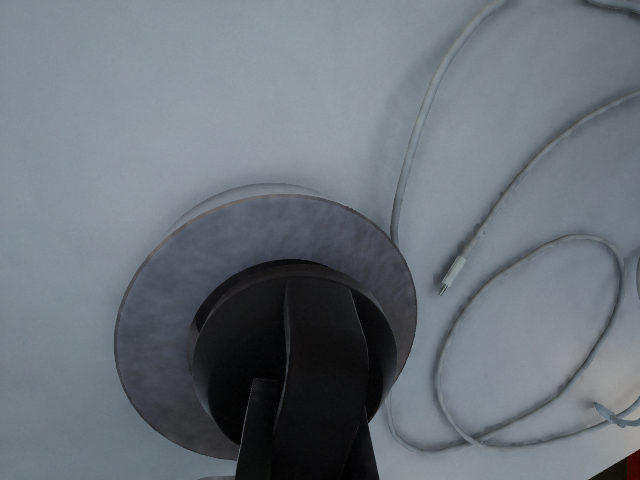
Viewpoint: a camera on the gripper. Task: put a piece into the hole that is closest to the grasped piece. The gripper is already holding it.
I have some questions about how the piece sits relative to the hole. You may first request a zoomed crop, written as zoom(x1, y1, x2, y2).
zoom(150, 150, 480, 480)
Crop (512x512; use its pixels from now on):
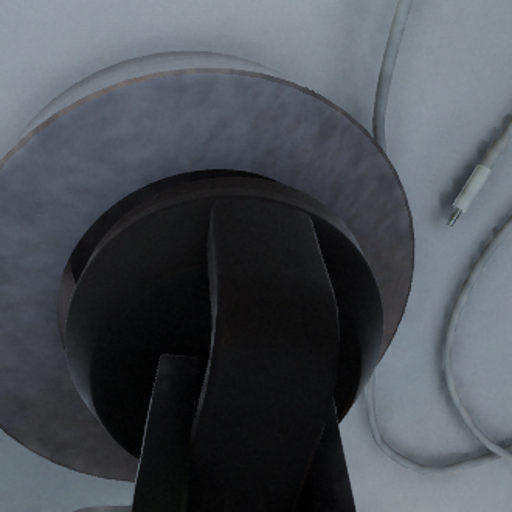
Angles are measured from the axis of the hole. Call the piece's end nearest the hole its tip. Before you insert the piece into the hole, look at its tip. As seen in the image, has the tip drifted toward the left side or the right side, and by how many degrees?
The right side, 9 degrees
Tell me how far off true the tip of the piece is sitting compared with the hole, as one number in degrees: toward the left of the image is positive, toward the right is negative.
-9°
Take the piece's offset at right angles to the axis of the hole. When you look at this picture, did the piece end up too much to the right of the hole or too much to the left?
right
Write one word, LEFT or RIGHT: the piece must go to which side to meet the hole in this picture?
LEFT
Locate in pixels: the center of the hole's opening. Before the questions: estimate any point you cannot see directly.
(207,300)
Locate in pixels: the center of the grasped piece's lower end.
(228,310)
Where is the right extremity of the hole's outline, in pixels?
(337,256)
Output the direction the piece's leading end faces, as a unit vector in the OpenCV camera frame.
[-0.09, -0.29, 0.95]
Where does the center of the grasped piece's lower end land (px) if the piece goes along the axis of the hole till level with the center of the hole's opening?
(223,294)
